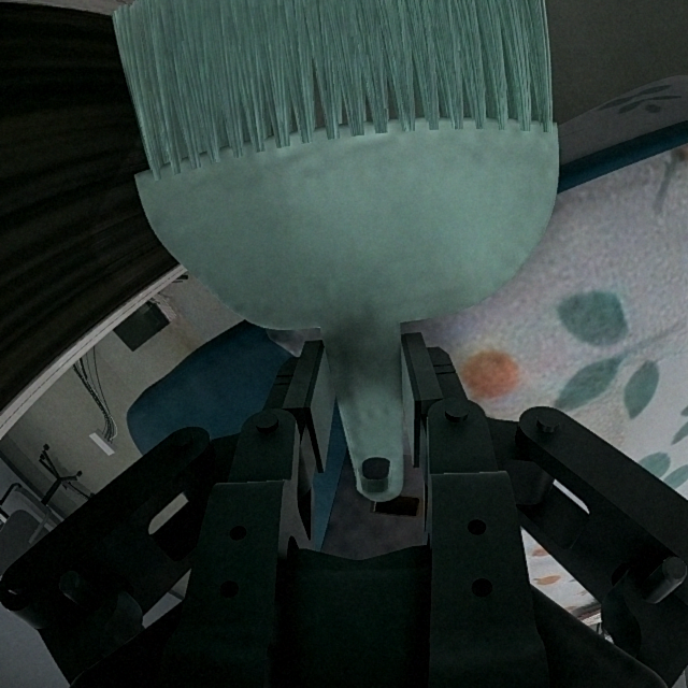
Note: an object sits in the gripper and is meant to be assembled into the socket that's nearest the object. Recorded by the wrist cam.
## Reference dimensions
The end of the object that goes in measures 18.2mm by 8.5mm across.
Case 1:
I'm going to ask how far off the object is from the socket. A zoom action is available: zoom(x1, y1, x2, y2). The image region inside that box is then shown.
zoom(310, 380, 460, 530)
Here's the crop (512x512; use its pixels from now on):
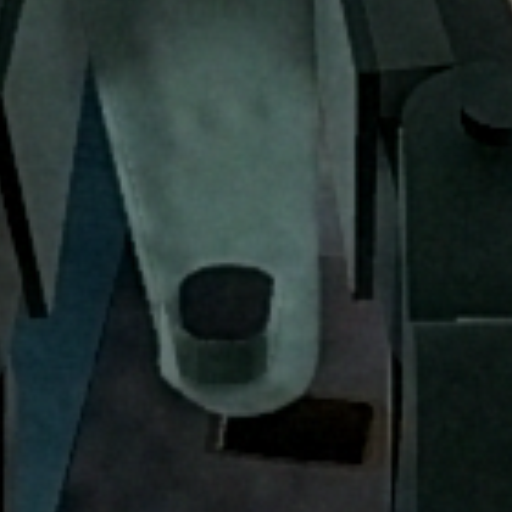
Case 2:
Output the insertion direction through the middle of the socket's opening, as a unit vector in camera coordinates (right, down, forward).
[0.02, 0.84, 0.55]
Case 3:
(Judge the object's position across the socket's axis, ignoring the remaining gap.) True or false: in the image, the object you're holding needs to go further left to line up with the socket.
False
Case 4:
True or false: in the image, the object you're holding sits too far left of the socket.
True
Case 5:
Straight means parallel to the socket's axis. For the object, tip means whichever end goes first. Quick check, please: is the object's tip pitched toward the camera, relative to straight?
Yes
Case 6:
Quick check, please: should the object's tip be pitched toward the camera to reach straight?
No
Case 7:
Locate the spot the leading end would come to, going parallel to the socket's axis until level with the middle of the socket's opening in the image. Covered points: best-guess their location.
x=243, y=427
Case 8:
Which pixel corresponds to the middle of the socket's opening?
x=298, y=426
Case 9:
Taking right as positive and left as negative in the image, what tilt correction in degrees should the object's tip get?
-8°
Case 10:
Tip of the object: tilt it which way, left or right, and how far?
8° to the left
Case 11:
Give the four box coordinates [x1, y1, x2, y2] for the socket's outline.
[217, 387, 376, 466]
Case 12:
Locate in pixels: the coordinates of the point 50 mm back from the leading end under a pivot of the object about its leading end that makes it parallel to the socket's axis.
x=277, y=108
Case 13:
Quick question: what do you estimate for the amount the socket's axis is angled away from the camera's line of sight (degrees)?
31°
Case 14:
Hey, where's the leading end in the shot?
x=247, y=394
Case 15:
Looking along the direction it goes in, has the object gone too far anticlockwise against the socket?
Yes
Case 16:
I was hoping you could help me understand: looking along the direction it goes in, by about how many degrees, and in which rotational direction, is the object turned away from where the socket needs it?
7° counterclockwise
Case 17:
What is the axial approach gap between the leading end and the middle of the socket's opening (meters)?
0.0082 m
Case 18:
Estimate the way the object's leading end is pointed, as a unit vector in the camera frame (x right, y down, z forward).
[0.13, 0.88, 0.46]
